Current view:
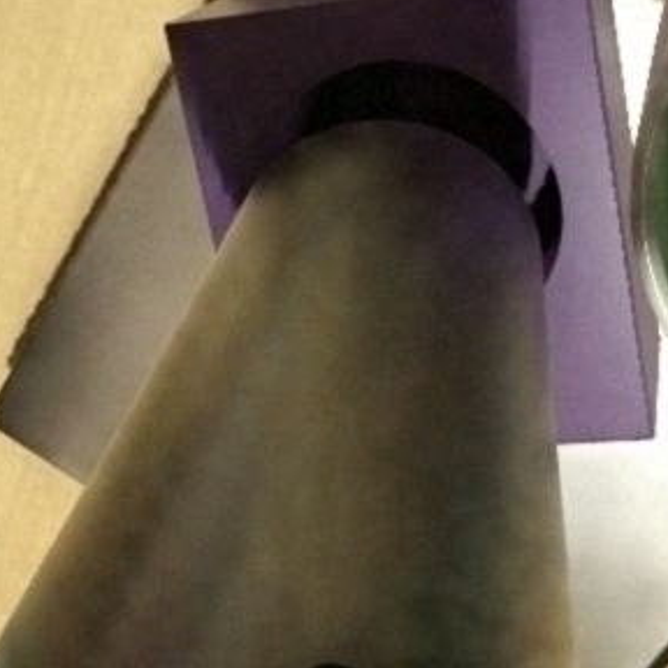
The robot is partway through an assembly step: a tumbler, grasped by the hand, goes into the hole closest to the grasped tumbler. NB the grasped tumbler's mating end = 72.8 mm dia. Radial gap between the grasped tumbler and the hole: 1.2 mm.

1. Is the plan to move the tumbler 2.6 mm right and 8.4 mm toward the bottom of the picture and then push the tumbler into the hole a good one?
No. That move goes the wrong way. Swing the tumbler's rear end 9 degrees left and 4 degrees toward the top of the picture, pivoting on its leading end. Move the tumbler 2.6 mm right and 8.4 mm toward the top of the picture. Then guide it straight in.
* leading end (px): [388, 258]
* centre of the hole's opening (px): [407, 211]
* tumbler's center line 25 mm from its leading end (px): [376, 314]
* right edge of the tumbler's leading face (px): [539, 256]
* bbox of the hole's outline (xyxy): [260, 60, 561, 353]
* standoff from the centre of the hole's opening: 8.9 mm
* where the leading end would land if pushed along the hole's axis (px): [398, 243]
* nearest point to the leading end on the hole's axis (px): [398, 225]
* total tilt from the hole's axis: 10 degrees
